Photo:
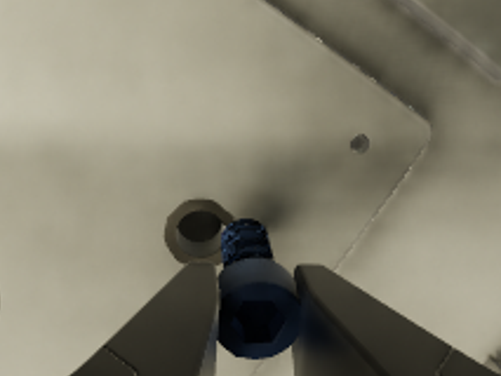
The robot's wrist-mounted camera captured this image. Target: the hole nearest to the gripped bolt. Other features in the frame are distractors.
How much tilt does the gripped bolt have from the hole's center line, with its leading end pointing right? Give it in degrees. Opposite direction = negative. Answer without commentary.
+2

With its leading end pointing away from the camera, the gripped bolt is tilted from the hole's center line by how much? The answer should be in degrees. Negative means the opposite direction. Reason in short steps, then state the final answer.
If it were straight, the gripped bolt would be seen about 17° from end-on
It's seen about 25° from end-on
Its back end leans 25 - 17 = 8° away from the camera, so its leading end points toward the camera
=> -8

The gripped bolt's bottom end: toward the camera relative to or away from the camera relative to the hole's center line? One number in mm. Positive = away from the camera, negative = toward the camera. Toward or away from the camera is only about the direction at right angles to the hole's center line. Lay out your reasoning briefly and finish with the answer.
Leading end at (244, 238), hole at (200, 234)
Gap along the axis ≈ 2.3 mm
Pushed straight in, it lands at (243, 234)
Its miss has a component of 8.1 px away from the camera
Scale that way ≈ 5.46 px/mm
Offset = 8.1 / 5.46 = 1.5 mm
=> +1.5

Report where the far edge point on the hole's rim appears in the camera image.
(205, 258)

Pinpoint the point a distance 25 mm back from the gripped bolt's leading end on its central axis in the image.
(256, 310)

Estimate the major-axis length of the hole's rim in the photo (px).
50 px

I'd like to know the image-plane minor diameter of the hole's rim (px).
48 px

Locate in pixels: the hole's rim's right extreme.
(225, 229)

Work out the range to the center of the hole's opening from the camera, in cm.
13.1 cm

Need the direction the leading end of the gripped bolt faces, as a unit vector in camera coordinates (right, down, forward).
[-0.03, -0.28, 0.96]
